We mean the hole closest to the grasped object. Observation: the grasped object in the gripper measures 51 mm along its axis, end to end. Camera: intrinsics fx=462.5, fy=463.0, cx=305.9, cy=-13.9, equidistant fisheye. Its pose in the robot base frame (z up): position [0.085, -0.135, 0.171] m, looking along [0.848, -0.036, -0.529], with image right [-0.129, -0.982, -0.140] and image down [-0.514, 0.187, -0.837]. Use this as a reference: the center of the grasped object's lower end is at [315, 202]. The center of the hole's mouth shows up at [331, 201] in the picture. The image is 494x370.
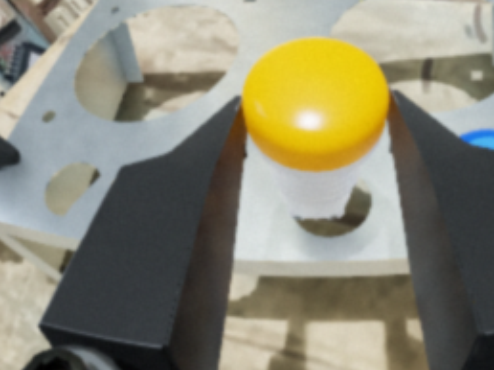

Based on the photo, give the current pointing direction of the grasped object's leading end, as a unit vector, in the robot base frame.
[0.11, 0.11, -0.99]
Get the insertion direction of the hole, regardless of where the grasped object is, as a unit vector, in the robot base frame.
[0.00, 0.00, -1.00]
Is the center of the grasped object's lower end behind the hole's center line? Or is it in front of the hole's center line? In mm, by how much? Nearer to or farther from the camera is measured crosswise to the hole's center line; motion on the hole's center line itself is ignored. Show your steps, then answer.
Leading end at [315, 202], hole at [331, 201]
Gap along the axis ≈ 2.2 mm
Pushed straight in, it lands at [316, 206]
Its miss has a component of 0.9 px toward the viewer
Scale that way ≈ 3.13 px/mm
Offset = 0.9 / 3.13 = 0.3 mm
Answer: 0.3 mm in front
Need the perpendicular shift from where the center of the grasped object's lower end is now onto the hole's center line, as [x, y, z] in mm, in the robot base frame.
[0.4, -4.0, 0.0]
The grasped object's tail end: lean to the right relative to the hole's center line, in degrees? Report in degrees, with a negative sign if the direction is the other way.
+6
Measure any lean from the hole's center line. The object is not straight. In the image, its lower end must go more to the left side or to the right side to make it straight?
right
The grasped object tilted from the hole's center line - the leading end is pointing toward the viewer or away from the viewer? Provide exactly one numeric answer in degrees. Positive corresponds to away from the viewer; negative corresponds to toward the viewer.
+7
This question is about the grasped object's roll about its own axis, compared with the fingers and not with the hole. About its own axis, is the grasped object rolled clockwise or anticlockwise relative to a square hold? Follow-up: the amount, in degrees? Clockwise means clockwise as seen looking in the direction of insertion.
0 degrees
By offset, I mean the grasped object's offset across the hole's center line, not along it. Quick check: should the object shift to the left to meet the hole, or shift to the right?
It should shift to the right.
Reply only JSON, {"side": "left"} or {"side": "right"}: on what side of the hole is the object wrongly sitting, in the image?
{"side": "left"}
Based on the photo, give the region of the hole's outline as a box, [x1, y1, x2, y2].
[291, 169, 371, 237]
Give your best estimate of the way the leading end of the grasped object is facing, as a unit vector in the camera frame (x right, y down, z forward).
[0.02, 0.79, 0.61]
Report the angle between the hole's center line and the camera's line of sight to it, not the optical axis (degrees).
31
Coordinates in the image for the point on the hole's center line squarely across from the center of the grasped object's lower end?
[330, 197]
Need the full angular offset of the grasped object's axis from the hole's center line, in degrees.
9
